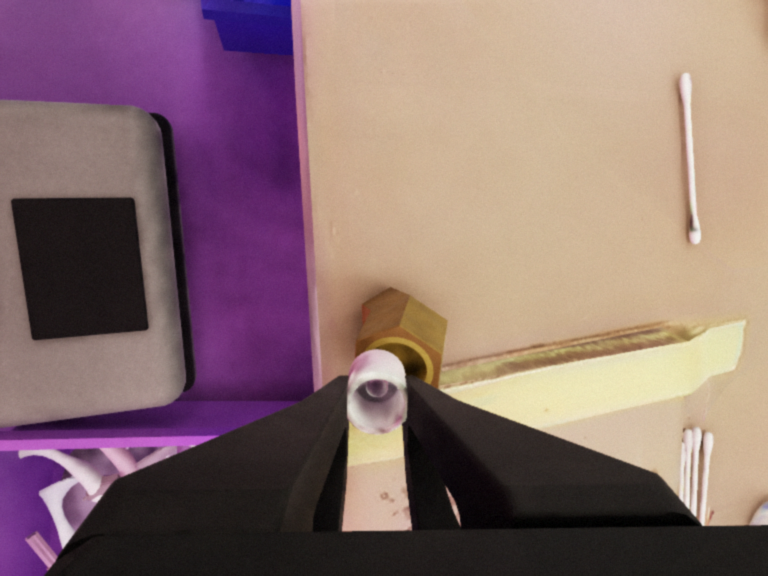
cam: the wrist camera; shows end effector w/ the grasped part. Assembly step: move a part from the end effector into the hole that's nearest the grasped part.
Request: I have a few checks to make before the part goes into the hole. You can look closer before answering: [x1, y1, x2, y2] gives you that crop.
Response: [290, 260, 440, 410]
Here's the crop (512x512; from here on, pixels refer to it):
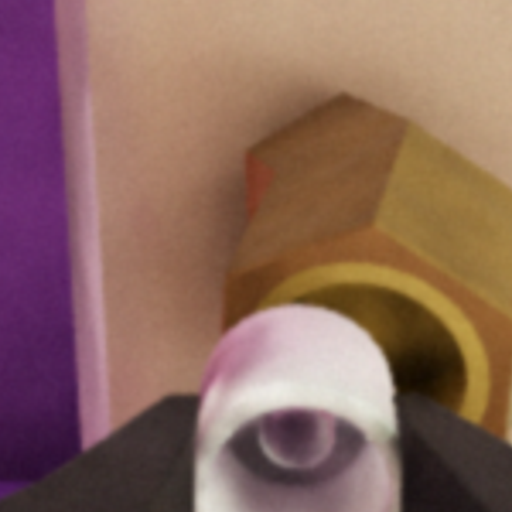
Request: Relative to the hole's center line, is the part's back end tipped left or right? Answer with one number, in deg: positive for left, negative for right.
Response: -9
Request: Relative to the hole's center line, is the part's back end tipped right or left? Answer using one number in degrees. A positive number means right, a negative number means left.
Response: +9
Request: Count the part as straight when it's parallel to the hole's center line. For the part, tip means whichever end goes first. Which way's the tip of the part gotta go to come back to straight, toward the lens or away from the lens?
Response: Toward
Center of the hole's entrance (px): (364, 372)
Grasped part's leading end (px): (296, 393)
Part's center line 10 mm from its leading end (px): (297, 447)
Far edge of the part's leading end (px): (271, 479)
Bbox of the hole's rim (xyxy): [264, 282, 467, 456]
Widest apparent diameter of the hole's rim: 208 px
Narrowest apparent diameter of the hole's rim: 169 px
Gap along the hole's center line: 4 mm
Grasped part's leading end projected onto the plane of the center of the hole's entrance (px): (307, 364)
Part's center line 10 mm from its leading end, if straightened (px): (268, 469)
